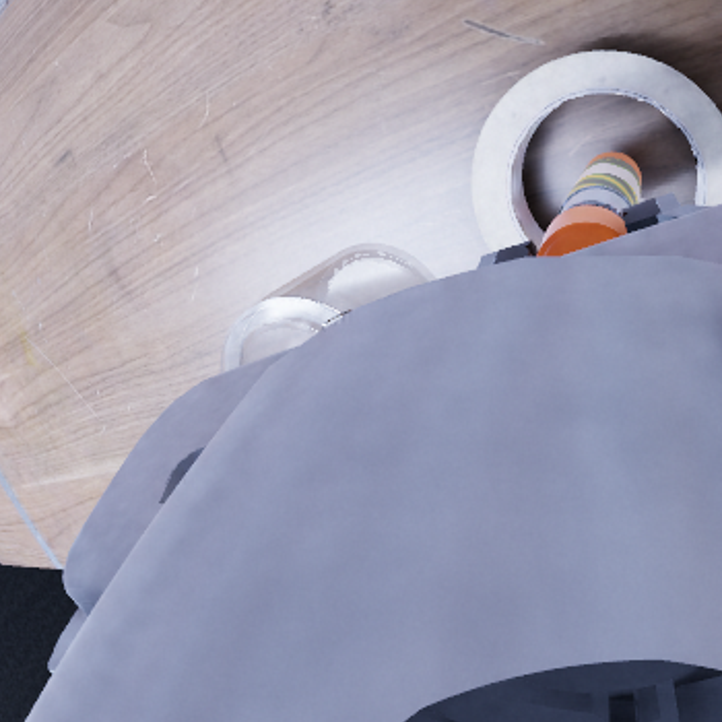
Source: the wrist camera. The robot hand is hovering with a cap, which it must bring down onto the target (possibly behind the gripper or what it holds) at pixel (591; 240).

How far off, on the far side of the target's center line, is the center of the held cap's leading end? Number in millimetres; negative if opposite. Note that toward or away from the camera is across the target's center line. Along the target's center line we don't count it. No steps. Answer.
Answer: +0.1
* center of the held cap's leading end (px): (588, 250)
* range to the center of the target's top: 19.2 cm
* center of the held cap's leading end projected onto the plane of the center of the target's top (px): (591, 240)
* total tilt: 5°
